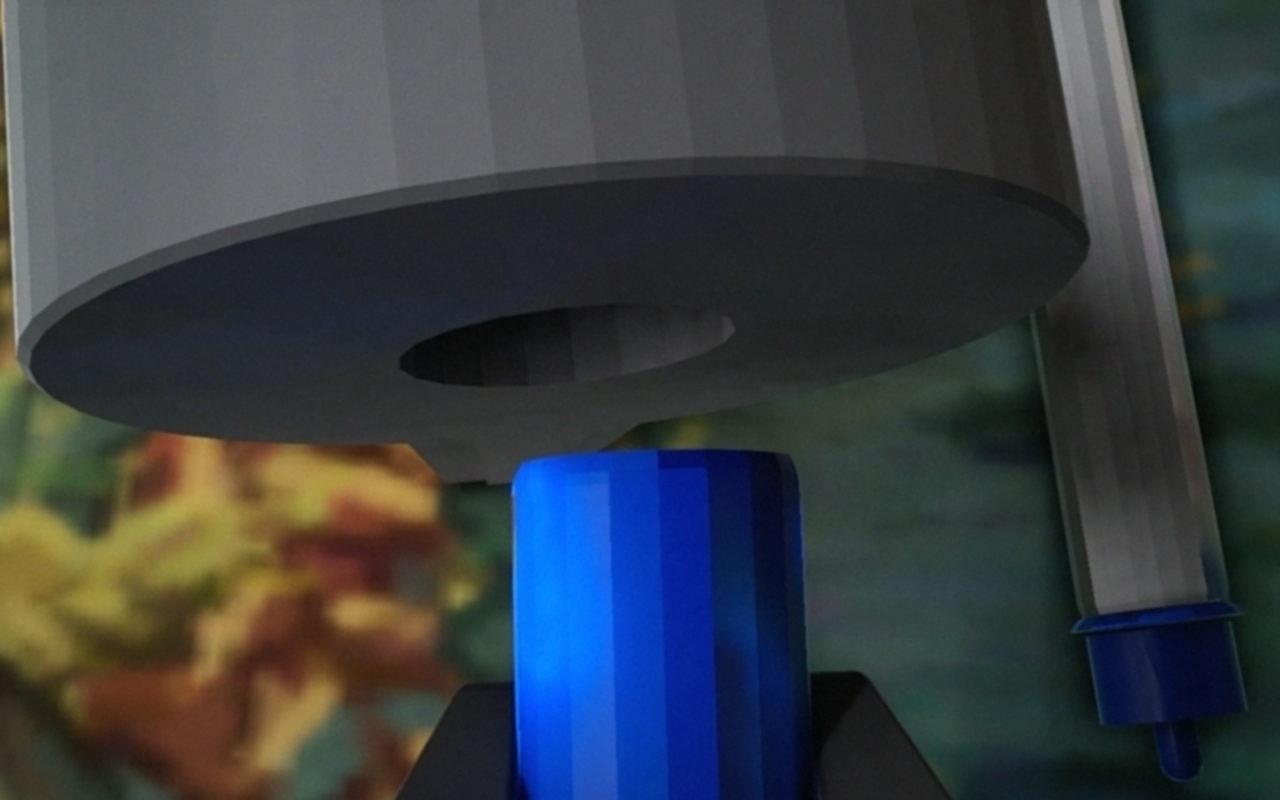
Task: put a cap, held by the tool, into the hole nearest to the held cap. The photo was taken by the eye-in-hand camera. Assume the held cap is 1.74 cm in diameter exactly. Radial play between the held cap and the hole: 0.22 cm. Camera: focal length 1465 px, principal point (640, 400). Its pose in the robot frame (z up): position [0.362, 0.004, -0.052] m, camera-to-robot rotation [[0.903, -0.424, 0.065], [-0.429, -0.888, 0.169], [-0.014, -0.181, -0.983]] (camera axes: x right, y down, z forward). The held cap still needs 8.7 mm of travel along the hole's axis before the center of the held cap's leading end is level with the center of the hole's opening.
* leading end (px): (655, 462)
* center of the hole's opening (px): (567, 349)
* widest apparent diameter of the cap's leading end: 288 px
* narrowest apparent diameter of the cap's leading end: 25 px
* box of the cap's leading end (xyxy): [511, 447, 799, 474]
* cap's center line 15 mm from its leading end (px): (663, 713)
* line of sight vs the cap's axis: 85°
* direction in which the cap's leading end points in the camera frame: [-0.03, -0.99, 0.13]
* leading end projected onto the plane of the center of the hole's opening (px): (638, 323)

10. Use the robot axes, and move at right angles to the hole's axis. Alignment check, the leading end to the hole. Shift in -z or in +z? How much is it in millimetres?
-z, 4.9 mm

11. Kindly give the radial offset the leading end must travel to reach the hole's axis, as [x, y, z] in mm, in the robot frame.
[-4.5, 1.5, -4.9]

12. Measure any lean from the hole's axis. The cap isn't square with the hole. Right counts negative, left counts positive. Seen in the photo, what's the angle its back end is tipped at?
5°

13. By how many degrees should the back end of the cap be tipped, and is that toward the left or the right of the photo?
5°, toward the right.

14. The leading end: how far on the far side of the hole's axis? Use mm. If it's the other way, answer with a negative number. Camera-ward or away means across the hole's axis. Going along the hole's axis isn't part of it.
-5.0

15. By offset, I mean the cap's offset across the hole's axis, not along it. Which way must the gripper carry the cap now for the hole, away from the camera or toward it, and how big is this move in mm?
Away from the camera, 5.0 mm.

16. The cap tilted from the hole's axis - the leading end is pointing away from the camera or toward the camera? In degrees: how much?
toward, 3°
